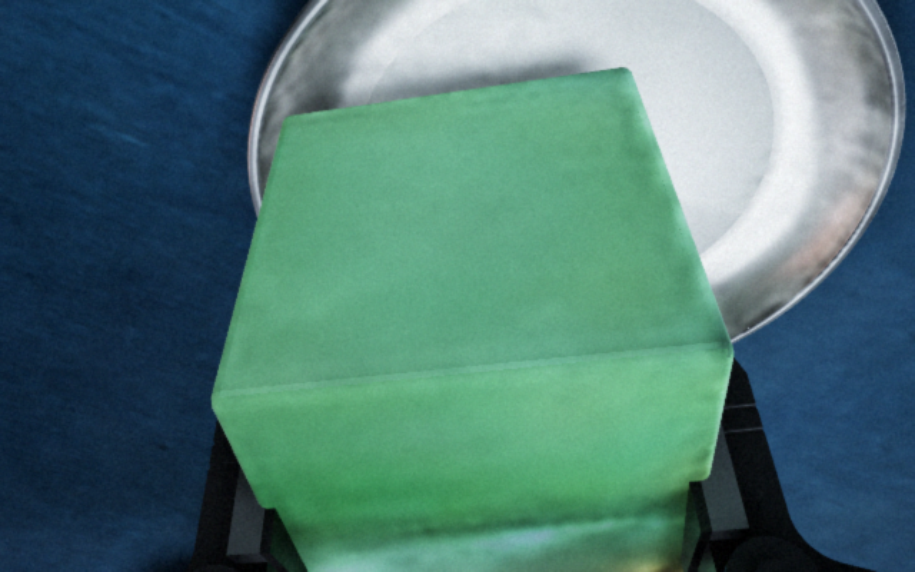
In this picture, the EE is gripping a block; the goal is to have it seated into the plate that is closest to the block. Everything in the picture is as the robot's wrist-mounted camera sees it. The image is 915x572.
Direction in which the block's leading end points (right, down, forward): [0.01, -0.68, 0.73]
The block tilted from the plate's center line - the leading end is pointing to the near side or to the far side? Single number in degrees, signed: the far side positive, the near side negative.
5
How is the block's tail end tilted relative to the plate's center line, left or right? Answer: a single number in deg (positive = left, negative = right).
0
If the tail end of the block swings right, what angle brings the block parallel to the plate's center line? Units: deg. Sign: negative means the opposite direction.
0
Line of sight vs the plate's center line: 42°
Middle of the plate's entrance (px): (566, 206)
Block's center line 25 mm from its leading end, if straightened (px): (470, 318)
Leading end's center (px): (469, 229)
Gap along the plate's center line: 0.006 m
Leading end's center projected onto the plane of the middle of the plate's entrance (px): (469, 209)
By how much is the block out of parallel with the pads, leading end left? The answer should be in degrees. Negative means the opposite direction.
0
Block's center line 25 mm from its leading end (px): (470, 311)
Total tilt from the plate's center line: 5°
